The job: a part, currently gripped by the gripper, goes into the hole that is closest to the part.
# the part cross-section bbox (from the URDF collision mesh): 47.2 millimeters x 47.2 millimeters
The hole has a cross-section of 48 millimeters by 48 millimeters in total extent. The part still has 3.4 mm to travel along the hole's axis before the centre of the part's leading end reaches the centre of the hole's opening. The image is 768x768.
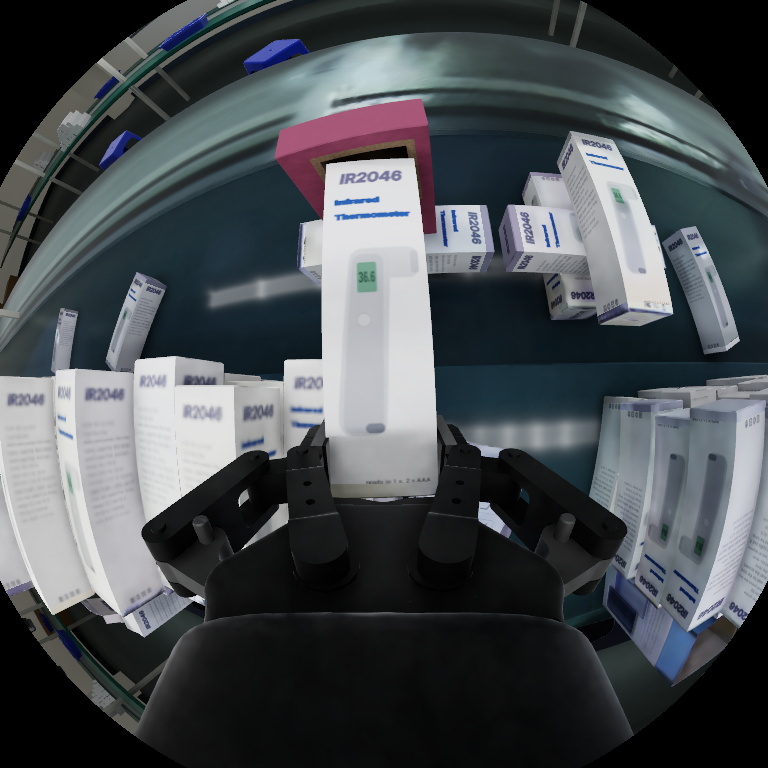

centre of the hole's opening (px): (371, 178)
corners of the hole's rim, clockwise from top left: (320, 162), (406, 145), (415, 195), (345, 206)
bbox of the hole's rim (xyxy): [320, 145, 415, 206]
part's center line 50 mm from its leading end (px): (375, 253)
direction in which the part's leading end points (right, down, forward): [-0.04, -1.00, 0.03]
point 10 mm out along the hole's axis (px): (372, 190)
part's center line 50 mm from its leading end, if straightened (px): (376, 253)
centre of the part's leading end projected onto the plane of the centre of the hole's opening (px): (372, 180)

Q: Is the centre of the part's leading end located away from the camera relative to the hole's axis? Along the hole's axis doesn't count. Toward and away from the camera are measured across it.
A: yes

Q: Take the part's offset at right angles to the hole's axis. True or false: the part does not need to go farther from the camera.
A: True

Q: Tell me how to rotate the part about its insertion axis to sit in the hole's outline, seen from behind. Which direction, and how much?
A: Counterclockwise, 9 degrees

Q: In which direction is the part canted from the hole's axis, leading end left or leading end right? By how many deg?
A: right, 1 degree
